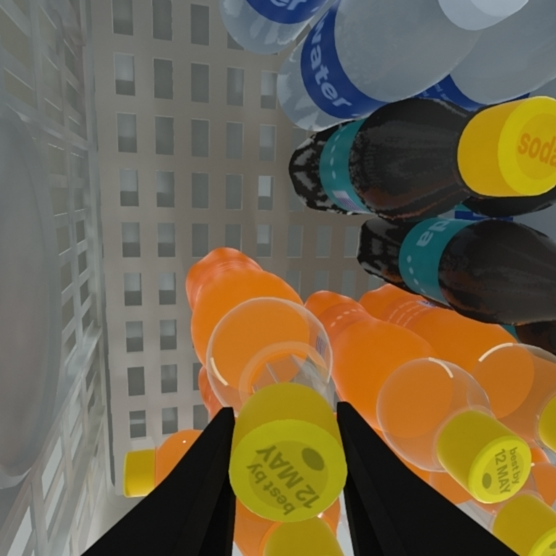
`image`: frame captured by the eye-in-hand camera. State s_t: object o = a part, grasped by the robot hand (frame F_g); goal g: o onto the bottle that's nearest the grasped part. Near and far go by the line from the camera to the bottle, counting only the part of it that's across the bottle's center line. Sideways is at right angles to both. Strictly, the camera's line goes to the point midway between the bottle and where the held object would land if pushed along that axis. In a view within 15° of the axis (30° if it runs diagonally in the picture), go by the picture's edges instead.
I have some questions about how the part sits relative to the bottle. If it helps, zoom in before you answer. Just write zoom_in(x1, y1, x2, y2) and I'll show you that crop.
zoom_in(210, 340, 420, 550)
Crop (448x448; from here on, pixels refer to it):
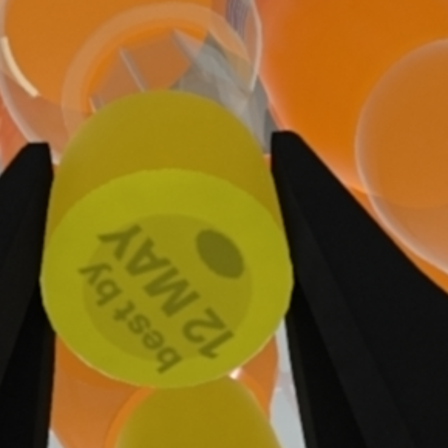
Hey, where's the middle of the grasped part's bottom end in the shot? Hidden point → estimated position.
[162, 187]
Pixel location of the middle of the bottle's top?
[190, 147]
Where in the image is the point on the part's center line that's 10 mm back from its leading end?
[164, 237]
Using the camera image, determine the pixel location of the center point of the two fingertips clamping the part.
[162, 174]
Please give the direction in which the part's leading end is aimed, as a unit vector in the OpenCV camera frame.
[-0.01, -0.22, 0.98]
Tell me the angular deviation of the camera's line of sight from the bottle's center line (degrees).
35
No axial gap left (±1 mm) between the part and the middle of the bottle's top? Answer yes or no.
no
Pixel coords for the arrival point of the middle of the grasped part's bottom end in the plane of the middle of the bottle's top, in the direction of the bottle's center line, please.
[145, 153]
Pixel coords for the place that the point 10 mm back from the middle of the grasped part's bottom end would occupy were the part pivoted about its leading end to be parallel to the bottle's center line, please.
[185, 235]
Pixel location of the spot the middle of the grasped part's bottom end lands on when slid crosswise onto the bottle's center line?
[210, 180]
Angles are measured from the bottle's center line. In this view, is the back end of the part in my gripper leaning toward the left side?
Yes
